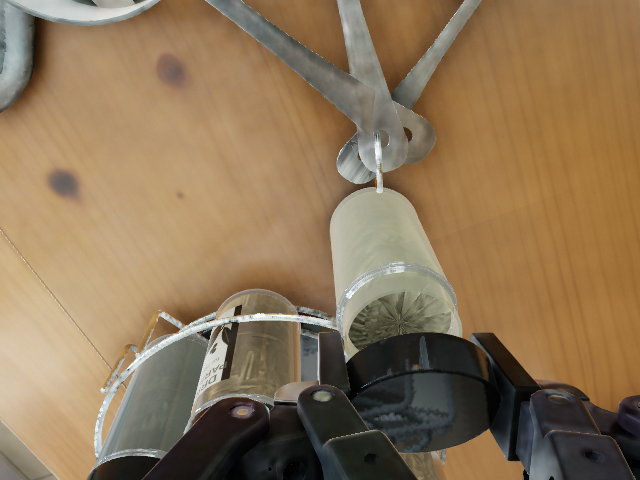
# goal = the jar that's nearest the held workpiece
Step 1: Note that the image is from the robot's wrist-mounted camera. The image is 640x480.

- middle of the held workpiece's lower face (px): x=414, y=378
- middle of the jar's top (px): x=403, y=338
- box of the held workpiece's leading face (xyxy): [339, 331, 491, 417]
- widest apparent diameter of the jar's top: 120 px
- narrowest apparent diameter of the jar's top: 95 px
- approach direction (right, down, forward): [-0.02, -0.45, 0.89]
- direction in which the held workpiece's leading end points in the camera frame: [-0.01, -0.66, 0.75]
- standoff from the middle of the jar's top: 21.9 mm
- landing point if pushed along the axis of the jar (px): x=402, y=333
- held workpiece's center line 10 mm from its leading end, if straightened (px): x=420, y=403
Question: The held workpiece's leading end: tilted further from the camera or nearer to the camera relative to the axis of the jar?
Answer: nearer
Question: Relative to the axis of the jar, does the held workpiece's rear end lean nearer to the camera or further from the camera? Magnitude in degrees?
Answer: 13.9 deg further
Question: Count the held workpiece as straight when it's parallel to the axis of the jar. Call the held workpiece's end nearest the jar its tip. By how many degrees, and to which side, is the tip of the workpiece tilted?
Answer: 4.4° to the right
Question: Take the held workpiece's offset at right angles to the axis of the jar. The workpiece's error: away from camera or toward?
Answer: Toward the camera.
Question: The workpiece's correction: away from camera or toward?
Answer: Away from the camera.
